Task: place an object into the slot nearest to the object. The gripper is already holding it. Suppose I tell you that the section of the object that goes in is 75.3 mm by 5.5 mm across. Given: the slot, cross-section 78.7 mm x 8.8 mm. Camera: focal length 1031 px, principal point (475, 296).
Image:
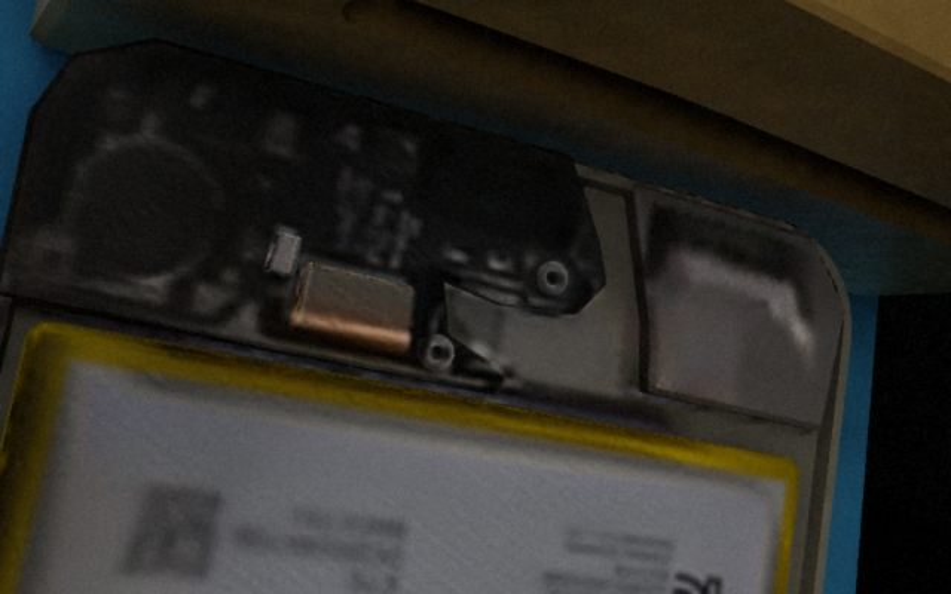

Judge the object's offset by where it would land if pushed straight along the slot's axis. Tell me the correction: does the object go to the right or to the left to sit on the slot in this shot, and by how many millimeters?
To the right, 21.9 millimeters
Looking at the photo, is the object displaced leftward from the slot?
Yes
